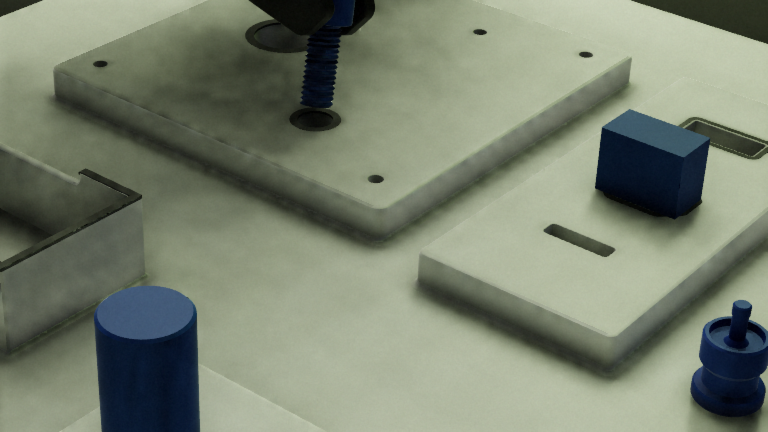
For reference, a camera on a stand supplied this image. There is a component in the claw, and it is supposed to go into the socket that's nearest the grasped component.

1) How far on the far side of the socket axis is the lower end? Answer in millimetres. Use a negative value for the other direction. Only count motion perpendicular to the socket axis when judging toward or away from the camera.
1
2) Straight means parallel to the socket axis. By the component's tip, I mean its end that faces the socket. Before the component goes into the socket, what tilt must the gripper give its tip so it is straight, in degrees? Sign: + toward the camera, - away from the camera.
-18.2°
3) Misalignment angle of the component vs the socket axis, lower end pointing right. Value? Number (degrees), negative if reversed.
-5.9
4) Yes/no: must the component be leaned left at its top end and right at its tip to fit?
yes
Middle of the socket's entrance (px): (315, 119)
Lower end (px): (316, 105)
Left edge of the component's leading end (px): (299, 103)
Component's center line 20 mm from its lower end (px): (325, 24)
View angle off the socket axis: 62.4°
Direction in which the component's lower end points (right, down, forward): [-0.13, 0.97, 0.21]
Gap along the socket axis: 4 mm
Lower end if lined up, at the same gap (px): (315, 106)
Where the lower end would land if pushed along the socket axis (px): (315, 118)
